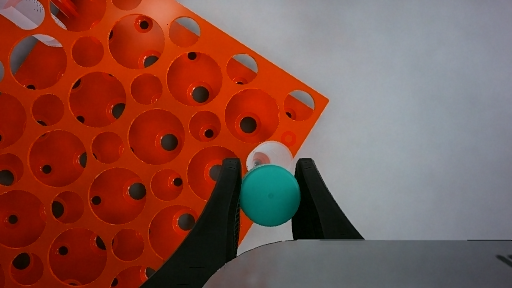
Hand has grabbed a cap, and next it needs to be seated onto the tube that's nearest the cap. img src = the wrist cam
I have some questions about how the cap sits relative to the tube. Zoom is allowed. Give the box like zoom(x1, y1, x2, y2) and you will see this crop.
zoom(160, 100, 330, 270)
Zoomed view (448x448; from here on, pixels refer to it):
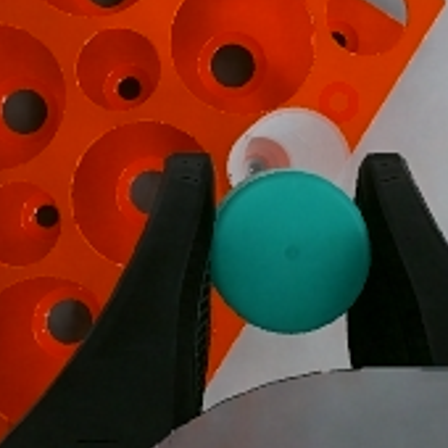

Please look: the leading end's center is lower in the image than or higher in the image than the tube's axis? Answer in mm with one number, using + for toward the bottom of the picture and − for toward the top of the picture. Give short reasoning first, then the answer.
Leading end at (285, 248), tube at (295, 164)
Gap along the axis ≈ 16.7 mm
Pushed straight on, it lands at (275, 241)
Its miss has a component of 77.3 px toward the bottom of the picture
Scale that way ≈ 6.81 px/mm
Offset = 77.3 / 6.81 = 11.4 mm
Answer: 11.4

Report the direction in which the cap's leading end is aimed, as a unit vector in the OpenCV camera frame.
[-0.04, 0.06, 1.00]

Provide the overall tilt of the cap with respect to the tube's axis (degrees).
1 deg
